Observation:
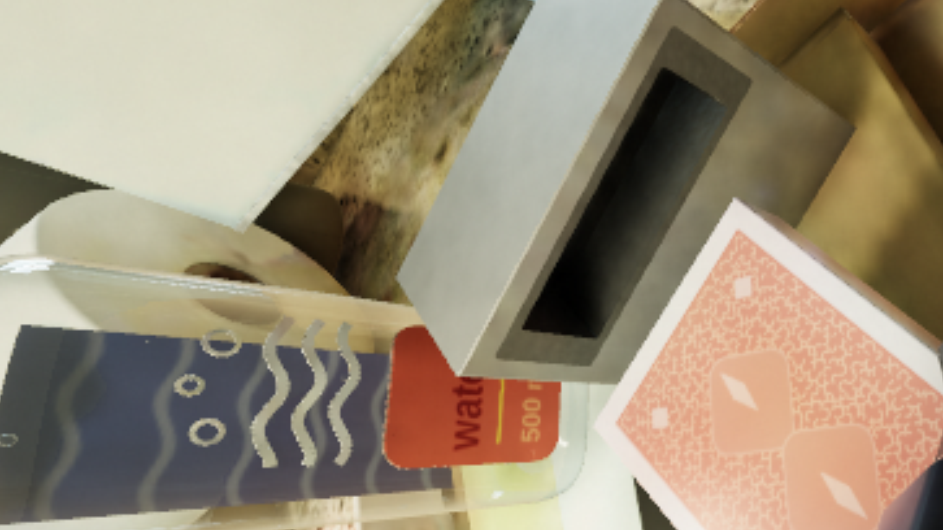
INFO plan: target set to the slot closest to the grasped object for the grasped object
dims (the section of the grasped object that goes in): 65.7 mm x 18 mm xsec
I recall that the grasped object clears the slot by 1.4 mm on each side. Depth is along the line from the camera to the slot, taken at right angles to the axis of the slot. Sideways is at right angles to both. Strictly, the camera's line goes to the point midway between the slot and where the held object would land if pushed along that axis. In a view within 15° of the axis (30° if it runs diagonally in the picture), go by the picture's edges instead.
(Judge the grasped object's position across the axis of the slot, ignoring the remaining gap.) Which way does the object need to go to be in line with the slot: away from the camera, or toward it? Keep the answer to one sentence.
It needs to go toward the camera.
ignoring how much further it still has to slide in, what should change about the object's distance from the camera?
make it closer
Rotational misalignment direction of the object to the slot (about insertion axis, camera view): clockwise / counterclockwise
clockwise
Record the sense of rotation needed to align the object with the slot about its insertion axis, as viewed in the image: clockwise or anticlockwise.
anticlockwise
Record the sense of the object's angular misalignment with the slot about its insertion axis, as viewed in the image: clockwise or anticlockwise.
clockwise
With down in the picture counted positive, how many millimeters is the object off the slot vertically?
7.8 mm
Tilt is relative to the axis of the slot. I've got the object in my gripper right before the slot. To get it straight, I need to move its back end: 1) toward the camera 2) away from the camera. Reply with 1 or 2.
1
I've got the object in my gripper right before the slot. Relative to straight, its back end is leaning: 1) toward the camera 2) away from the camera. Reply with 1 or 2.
2
